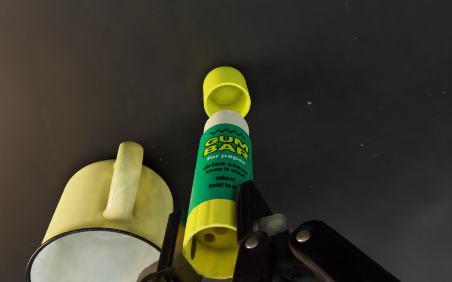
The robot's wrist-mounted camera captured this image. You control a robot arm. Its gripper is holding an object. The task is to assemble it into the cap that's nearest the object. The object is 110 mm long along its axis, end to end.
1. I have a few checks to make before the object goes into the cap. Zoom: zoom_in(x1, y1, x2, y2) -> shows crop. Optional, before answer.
zoom_in(140, 50, 340, 250)
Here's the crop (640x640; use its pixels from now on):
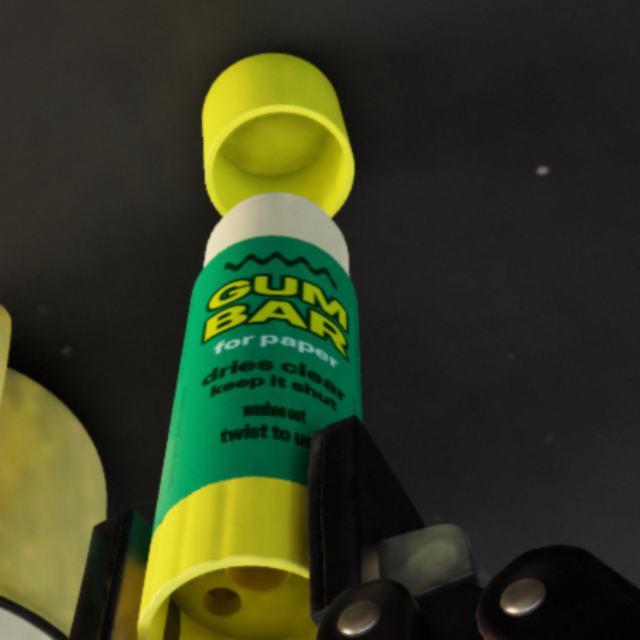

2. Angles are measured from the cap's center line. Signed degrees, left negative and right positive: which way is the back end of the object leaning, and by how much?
-5°

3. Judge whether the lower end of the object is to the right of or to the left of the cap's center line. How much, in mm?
Left, 2.5 mm

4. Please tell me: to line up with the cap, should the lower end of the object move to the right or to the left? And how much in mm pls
Right, 2.5 mm

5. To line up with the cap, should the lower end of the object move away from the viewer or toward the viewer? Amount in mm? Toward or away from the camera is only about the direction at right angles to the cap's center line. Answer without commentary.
Toward, 3.5 mm

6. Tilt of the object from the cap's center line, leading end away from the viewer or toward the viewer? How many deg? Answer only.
Away, 4°

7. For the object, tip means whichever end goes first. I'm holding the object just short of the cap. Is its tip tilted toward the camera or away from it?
Away from the camera.

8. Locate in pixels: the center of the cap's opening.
(279, 173)

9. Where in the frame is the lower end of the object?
(277, 249)

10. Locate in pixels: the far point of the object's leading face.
(285, 305)

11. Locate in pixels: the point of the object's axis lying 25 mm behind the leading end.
(273, 313)

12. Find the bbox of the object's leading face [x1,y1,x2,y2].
[213, 190, 342, 305]

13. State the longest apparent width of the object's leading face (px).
129 px

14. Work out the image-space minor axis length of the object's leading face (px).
114 px

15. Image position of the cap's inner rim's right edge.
(347, 163)

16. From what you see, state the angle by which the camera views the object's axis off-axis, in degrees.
27°

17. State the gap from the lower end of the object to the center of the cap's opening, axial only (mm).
24.2 mm

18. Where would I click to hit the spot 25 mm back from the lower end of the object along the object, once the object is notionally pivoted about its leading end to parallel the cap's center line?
(287, 320)

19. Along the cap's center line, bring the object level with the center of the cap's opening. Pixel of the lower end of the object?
(269, 190)
